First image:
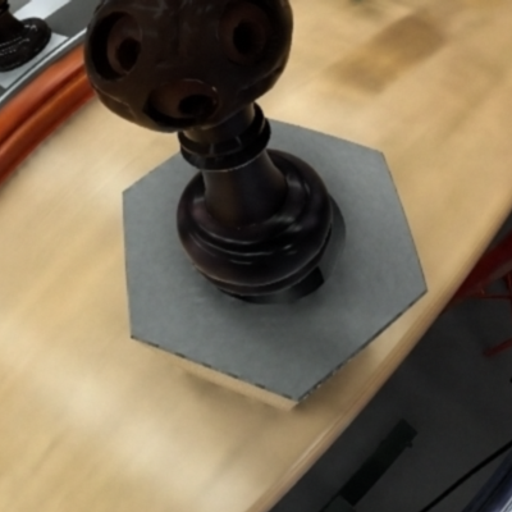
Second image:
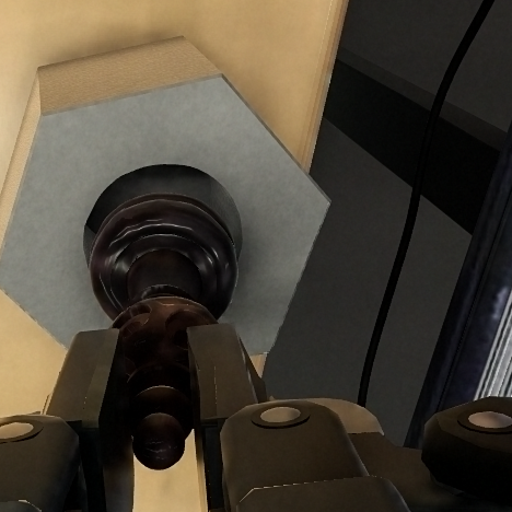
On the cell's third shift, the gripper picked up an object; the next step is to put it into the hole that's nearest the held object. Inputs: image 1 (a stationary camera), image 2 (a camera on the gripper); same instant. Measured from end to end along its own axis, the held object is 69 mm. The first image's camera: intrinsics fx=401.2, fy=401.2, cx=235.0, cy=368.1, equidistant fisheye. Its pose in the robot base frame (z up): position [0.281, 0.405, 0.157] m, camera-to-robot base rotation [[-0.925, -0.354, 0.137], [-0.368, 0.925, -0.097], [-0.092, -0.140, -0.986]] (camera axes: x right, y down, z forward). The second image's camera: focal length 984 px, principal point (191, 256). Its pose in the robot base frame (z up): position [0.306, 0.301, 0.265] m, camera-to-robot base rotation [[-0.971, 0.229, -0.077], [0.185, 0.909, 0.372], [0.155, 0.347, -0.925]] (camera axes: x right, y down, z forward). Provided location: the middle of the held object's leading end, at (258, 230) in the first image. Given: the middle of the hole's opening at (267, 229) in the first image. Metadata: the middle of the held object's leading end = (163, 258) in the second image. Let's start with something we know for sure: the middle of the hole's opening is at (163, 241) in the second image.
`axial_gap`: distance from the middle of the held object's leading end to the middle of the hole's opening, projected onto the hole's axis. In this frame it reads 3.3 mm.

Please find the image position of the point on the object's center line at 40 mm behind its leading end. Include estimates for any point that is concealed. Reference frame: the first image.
(197, 60)

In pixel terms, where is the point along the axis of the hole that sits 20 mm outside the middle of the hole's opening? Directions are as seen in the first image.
(264, 172)

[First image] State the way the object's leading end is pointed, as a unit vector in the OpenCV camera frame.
[0.22, 0.19, 0.96]

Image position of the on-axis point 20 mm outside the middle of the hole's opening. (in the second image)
(178, 278)

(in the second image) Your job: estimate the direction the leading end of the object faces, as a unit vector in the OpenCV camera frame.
[-0.02, -0.37, 0.93]

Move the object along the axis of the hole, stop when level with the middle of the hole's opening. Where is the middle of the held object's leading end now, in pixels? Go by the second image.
(161, 252)

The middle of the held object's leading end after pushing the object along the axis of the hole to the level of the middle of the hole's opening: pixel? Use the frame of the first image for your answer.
(259, 237)

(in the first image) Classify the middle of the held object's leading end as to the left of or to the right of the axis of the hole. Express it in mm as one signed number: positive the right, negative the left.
-1.7

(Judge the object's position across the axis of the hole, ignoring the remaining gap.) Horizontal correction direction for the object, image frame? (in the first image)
right

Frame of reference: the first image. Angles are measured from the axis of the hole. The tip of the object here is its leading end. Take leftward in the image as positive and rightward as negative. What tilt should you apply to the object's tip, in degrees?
7°

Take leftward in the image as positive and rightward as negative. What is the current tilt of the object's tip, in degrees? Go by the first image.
-7°

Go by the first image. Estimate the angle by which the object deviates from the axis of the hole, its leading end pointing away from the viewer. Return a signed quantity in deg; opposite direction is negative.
-3

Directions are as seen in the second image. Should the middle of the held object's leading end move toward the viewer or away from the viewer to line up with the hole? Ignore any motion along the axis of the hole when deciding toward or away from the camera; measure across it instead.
Toward
